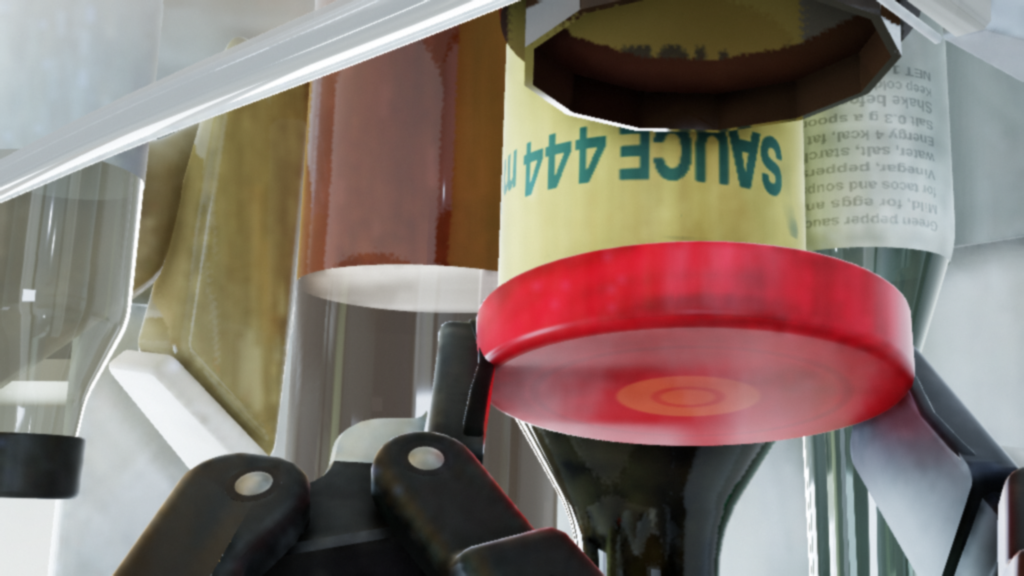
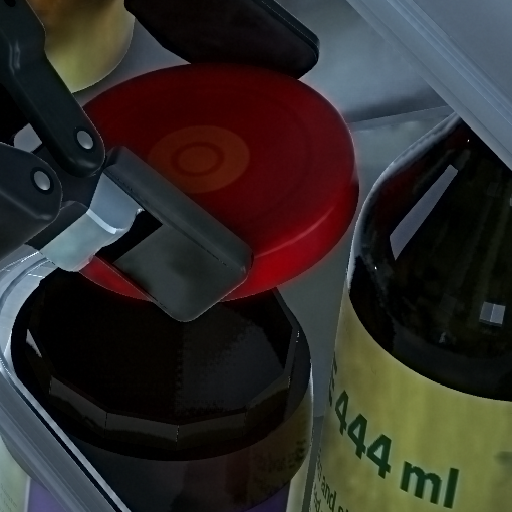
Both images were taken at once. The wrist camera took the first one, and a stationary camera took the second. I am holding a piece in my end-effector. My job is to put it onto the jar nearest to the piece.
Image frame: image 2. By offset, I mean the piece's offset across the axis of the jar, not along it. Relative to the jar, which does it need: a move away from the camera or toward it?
away

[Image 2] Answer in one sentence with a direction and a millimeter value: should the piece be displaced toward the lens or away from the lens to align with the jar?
It should be displaced 2.6 mm away from the lens.

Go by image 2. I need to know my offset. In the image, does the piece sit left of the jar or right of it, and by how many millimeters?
Right of it, 3.9 mm

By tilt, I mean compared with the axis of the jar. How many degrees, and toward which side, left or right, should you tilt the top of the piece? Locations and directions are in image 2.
12 degrees, right

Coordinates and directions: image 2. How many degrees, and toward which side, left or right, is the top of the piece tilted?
12 degrees, left
